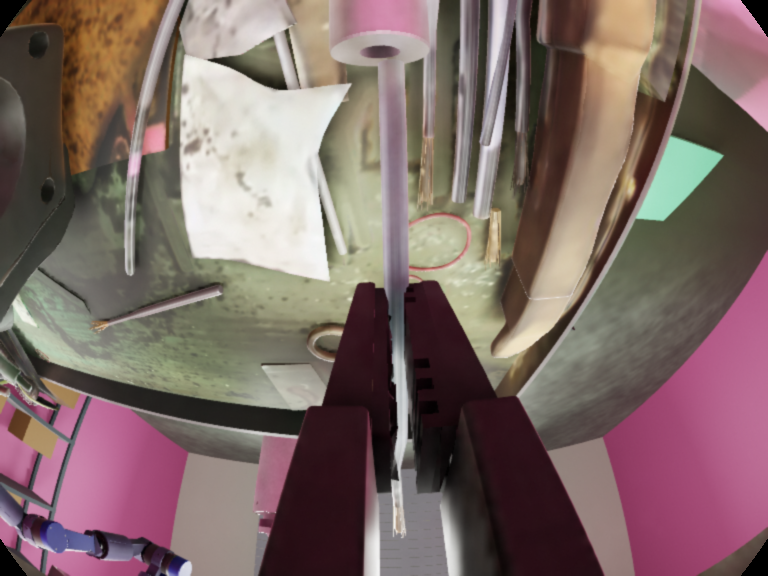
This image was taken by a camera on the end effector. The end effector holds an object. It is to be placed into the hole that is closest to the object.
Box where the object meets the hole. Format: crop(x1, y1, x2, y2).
crop(310, 0, 500, 190)
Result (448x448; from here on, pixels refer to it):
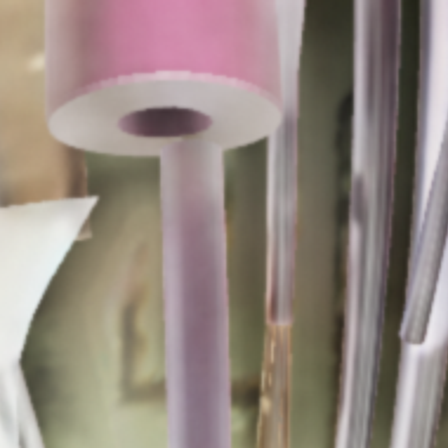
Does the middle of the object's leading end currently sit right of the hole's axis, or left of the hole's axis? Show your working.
Leading end at [191, 149], hole at [164, 123]
Gap along the axis ≈ 1.9 mm
Pushed straight in, it lands at [190, 128]
Its miss has a component of 25.0 px right
Scale that way ≈ 12.96 px/mm
Offset = 25.0 / 12.96 = 1.9 mm
Answer: right
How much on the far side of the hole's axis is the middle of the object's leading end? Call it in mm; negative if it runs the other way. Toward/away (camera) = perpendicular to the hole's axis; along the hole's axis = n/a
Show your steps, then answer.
Leading end at [191, 149], hole at [164, 123]
Gap along the axis ≈ 1.9 mm
Pushed straight in, it lands at [190, 128]
Its miss has a component of 6.6 px away from the camera
Scale that way ≈ 4.13 px/mm
Offset = 6.6 / 4.13 = 1.6 mm
Answer: 1.6
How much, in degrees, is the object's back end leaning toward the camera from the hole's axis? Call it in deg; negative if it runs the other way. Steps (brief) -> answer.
If it were straight, the object would be seen about 71° from end-on
It's seen about 70° from end-on
Its back end leans 71 - 70 = 1° toward the camera, so its leading end points away from the camera
Answer: 1
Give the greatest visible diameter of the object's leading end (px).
61 px
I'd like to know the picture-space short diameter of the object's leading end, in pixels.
19 px
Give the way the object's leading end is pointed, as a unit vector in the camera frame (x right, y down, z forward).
[-0.03, -0.93, -0.36]
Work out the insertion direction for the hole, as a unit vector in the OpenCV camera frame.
[-0.03, -0.93, -0.38]
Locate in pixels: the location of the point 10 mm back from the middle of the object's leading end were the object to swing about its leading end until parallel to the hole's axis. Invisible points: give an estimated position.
[195, 266]
